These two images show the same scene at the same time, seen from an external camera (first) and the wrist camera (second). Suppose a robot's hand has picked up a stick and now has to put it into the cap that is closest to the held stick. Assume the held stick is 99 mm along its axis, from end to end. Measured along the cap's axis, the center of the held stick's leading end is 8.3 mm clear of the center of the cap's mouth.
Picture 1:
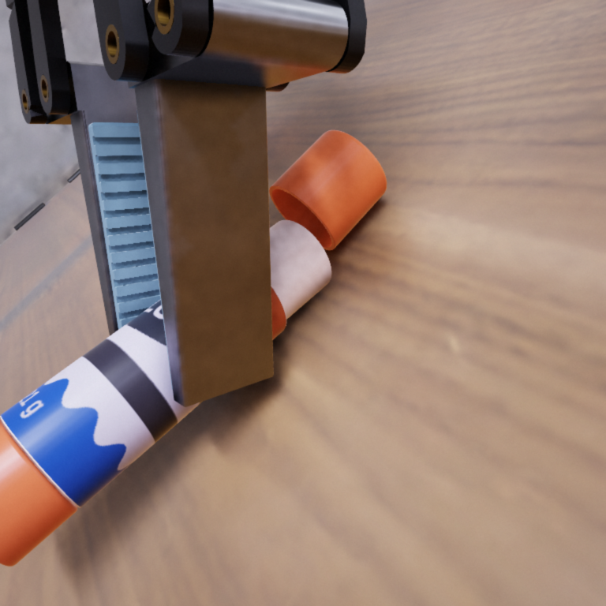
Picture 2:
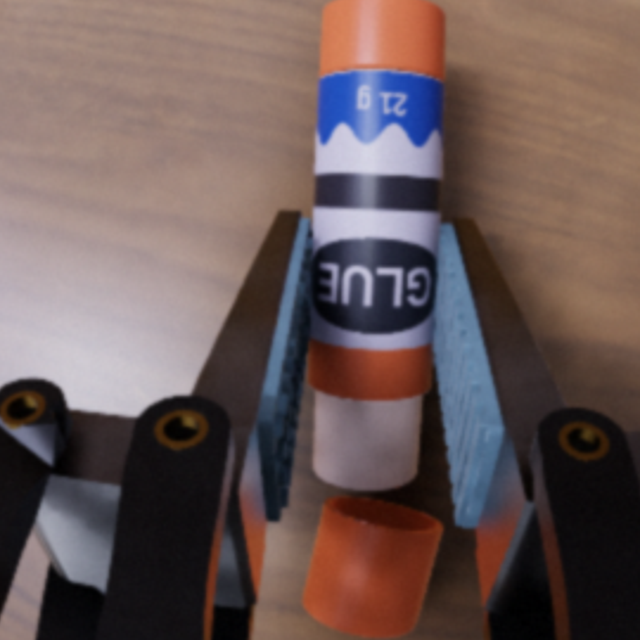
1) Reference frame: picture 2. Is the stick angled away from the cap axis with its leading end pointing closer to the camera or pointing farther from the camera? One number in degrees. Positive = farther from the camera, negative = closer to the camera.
16

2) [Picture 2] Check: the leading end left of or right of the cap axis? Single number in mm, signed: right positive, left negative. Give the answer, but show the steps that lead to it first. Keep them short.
Leading end at (365, 468), cap at (383, 513)
Gap along the axis ≈ 8.3 mm
Pushed straight in, it lands at (356, 503)
Its miss has a component of 28.6 px left
Scale that way ≈ 4.58 px/mm
Offset = 28.6 / 4.58 = 6.2 mm
Final answer: -6.2

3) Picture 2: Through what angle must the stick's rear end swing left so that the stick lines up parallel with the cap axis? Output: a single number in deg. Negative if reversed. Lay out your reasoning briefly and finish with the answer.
Leading end at (365, 468)
50 mm back along its center line: (375, 242)
If it were straight, that would be at (413, 251)
The difference has a component of 35.5 px left
At about 4.61 px/mm, that's 35.5 / 4.61 = 7.7 mm
Its rear end leans asin(7.7 / 50) = 9° that way, so its leading end points right
Final answer: -9

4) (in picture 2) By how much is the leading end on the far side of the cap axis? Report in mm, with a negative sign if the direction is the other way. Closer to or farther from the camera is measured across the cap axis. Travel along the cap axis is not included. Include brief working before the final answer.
Picture 2: leading end at (365, 468), cap at (383, 513)
Picture 1: leading end at (301, 254), cap at (301, 219)
Let g be the gap along the axis, d the offset away from picture 2's camera, and s the offset to the right in picture 2
s ≈ -6.2 mm
In picture 2 it looks 9.0 mm out along the axis: 0.97 g + 0.22 d + 0.01 s = 9.0
In picture 1 it looks 6.9 mm across the axis (right is positive): 0.83 d - 0.55 s = 6.9
Solving: g = 8.4 mm, d = 4.2 mm
Final answer: 4.2

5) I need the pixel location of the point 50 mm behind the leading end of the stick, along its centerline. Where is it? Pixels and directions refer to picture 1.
(163, 364)

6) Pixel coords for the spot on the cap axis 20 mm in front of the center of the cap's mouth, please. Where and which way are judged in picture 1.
(255, 267)

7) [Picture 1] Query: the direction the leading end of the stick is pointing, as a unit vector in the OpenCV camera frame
[0.67, -0.58, 0.45]

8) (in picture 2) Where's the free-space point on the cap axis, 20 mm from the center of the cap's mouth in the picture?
(404, 425)

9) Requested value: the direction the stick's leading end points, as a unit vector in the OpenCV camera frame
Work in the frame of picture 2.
[-0.04, 1.00, 0.05]

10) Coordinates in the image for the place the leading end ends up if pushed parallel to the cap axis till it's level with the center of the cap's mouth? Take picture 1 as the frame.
(320, 233)

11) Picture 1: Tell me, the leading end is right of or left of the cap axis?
Right

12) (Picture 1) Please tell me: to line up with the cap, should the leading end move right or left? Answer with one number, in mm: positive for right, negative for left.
-7.0

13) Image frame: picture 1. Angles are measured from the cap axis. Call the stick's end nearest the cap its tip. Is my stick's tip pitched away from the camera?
Yes.

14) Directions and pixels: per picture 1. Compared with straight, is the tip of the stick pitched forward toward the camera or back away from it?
The tip is pitched back away from the camera.
